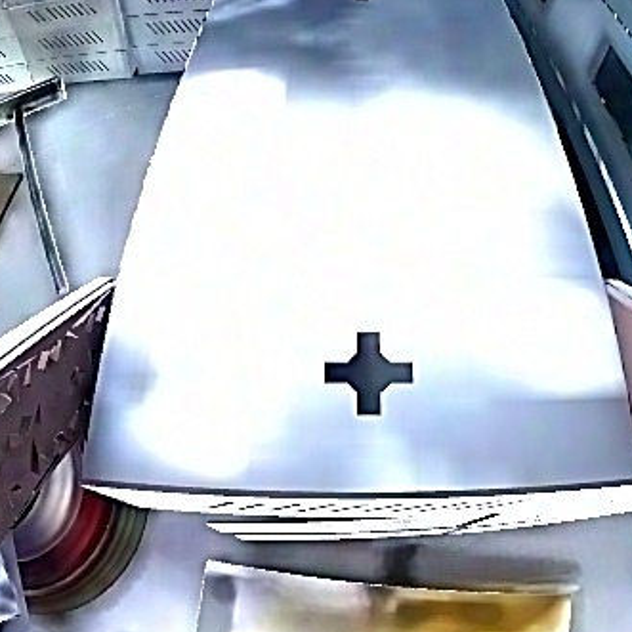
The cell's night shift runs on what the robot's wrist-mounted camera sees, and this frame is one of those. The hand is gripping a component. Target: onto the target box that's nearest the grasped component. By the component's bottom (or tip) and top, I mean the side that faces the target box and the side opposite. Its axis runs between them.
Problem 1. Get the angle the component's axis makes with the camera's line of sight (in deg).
42

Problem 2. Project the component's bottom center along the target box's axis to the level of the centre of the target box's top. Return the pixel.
(343, 294)

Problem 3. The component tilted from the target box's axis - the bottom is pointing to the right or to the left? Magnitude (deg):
5 degrees right

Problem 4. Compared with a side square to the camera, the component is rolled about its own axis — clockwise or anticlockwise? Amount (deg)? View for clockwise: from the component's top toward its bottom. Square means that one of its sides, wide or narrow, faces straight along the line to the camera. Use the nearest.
1 degree anticlockwise

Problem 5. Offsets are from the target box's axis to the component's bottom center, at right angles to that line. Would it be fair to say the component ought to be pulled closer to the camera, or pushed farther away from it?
pushed

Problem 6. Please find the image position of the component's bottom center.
(359, 191)

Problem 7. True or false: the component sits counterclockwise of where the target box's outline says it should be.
False.

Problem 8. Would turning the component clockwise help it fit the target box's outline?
No.

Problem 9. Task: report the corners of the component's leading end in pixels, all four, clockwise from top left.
(234, 37), (481, 39), (578, 506), (140, 507)

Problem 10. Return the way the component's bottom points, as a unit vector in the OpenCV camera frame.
[0.00, 0.41, 0.91]

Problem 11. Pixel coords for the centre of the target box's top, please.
(345, 283)

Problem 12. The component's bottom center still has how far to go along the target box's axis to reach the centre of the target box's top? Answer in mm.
53 mm

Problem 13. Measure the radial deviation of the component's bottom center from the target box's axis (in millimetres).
5
